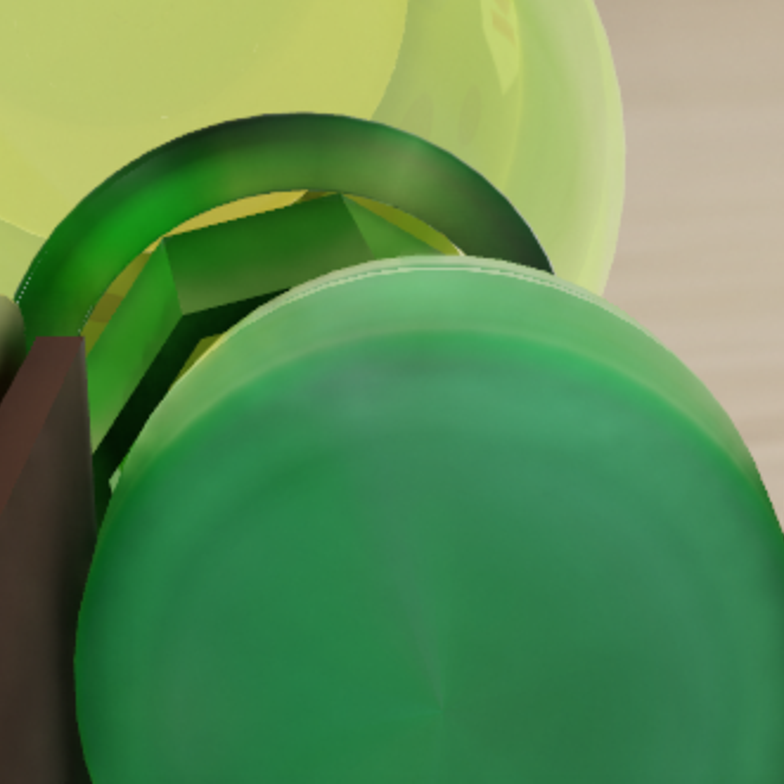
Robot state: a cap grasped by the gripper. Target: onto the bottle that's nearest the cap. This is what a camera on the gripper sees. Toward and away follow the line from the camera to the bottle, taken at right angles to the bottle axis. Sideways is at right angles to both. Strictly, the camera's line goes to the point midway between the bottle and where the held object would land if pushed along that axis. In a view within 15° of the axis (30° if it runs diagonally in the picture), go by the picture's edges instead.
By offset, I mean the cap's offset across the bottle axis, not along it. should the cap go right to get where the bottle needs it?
no
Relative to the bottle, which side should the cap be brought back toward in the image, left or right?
Left
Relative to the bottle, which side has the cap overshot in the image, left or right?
Right
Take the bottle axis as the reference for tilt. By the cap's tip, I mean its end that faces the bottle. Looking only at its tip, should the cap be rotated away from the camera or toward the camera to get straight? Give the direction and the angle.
Toward the camera, 10°
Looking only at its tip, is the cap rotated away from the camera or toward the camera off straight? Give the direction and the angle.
Away from the camera, 10°
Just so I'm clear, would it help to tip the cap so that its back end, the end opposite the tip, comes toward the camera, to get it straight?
No
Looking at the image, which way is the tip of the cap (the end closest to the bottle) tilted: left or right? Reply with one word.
right
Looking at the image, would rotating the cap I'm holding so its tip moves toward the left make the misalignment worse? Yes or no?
No
